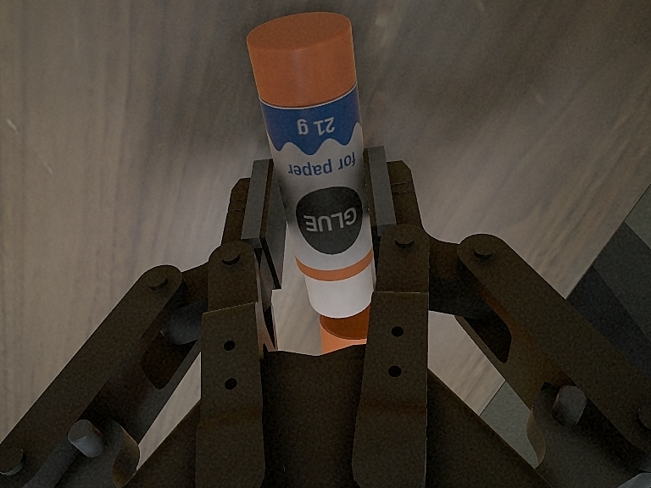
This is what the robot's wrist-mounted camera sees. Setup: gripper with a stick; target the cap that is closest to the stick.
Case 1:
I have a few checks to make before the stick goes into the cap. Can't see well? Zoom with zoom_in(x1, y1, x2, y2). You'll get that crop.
zoom_in(110, 98, 500, 488)
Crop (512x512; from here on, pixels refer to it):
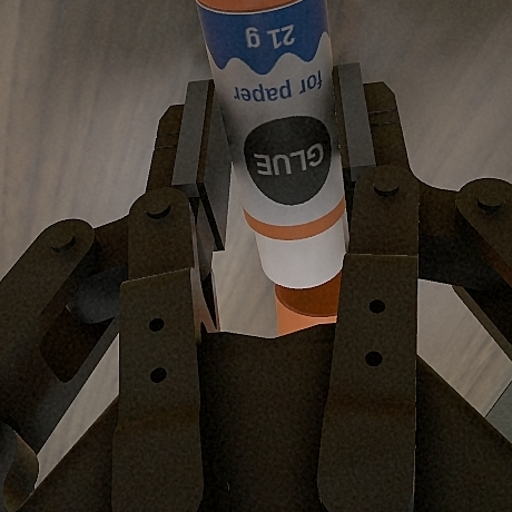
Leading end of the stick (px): [303, 256]
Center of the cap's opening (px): [320, 286]
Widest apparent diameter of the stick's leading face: 85 px
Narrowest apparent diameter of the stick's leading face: 60 px
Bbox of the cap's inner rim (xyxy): [279, 262, 361, 313]
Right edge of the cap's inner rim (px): [362, 285]
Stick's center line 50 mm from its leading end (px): [280, 113]
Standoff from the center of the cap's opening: 13.3 mm
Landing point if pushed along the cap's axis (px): [304, 292]
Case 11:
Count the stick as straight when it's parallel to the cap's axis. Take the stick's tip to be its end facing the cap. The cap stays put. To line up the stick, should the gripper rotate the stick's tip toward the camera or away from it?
Rotate the tip 9° toward the camera.
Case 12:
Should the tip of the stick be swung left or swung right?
It should be swung left.
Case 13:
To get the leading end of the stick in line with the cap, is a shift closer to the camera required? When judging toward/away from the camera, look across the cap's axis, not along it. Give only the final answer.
No
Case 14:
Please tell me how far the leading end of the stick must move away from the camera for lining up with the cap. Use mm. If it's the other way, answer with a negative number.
2.8
